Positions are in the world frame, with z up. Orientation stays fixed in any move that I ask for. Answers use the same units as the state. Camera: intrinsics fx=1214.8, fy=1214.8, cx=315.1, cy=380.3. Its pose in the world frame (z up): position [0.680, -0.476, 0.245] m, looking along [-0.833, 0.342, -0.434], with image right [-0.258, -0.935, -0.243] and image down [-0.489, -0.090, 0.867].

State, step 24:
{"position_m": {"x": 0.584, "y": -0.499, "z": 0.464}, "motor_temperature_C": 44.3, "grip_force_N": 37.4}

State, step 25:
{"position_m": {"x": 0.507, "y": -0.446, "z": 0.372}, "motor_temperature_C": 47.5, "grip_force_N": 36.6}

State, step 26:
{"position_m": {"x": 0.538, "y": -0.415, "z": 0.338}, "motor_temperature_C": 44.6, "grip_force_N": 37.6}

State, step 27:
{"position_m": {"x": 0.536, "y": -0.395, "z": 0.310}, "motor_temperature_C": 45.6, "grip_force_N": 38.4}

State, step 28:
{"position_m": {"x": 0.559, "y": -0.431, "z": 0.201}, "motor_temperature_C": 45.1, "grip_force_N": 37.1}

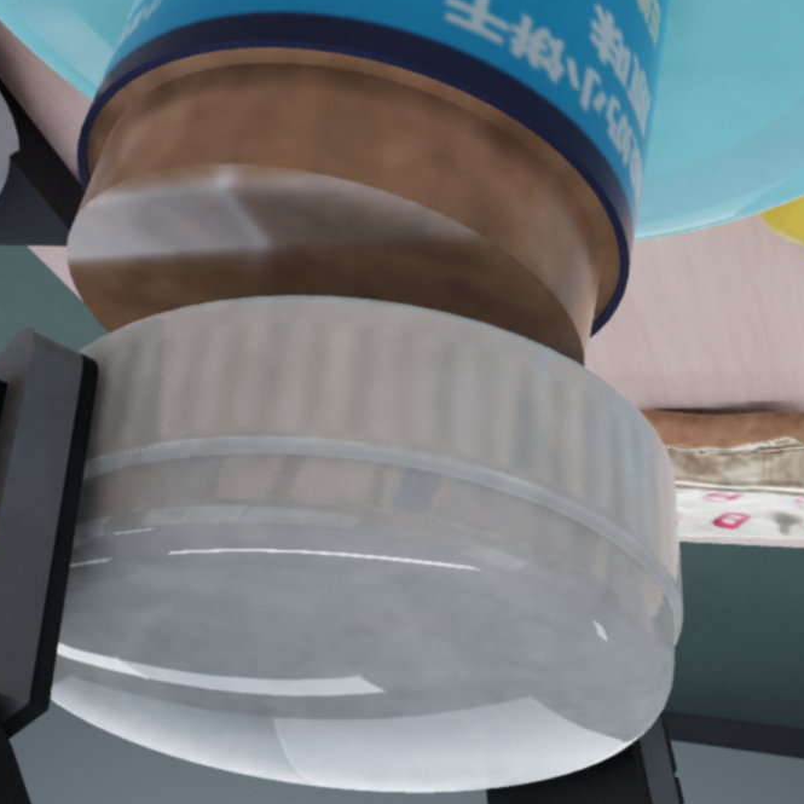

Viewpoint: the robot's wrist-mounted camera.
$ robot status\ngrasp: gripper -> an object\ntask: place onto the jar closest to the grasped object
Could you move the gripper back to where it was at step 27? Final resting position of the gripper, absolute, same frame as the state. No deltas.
{"x": 0.536, "y": -0.395, "z": 0.310}
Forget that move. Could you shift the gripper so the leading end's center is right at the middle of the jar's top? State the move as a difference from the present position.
{"x": 0.002, "y": 0.007, "z": -0.019}
